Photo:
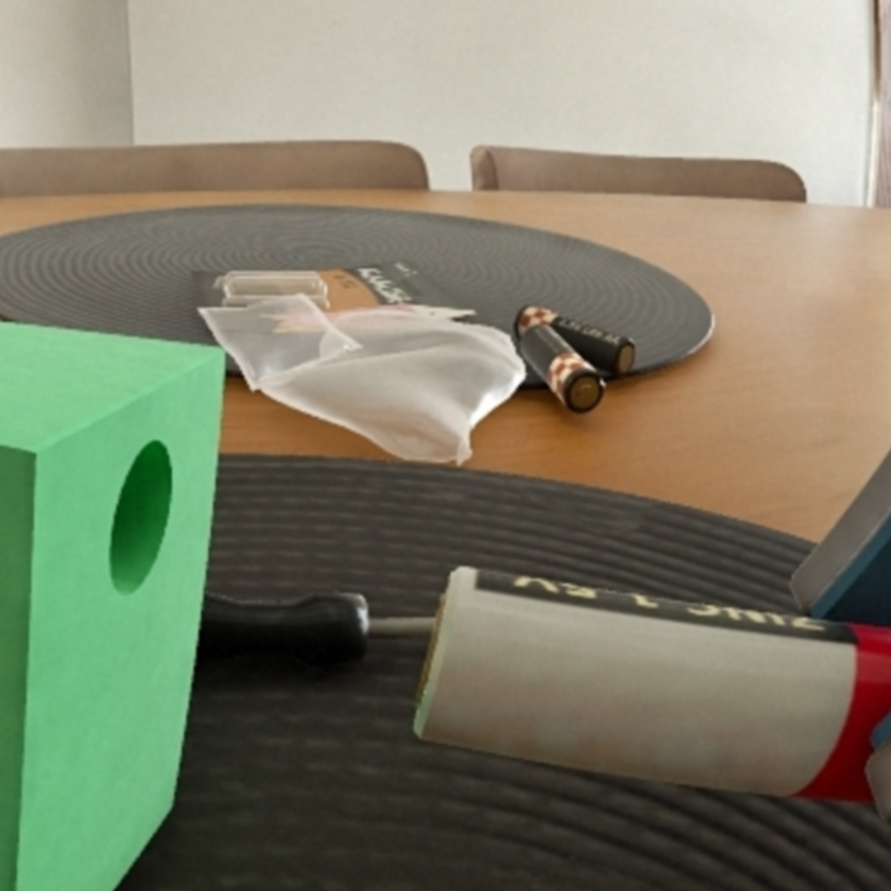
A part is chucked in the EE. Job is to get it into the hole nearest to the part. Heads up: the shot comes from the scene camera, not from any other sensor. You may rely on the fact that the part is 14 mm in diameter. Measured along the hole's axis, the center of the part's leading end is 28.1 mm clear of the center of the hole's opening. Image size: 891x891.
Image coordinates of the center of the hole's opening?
(143, 518)

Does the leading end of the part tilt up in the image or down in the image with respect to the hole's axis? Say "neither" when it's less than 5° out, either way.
neither

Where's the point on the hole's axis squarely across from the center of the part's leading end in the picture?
(444, 576)

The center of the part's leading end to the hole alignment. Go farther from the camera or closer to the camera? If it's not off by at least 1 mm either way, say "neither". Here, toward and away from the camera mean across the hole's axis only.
Farther

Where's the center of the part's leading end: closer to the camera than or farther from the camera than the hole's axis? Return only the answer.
Closer

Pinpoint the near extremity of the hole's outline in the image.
(115, 508)

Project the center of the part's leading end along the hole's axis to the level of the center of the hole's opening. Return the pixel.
(115, 581)

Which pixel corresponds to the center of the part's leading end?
(428, 650)

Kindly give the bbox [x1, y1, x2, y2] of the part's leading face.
[406, 564, 448, 735]

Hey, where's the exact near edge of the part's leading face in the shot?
(429, 654)

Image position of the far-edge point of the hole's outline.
(166, 526)
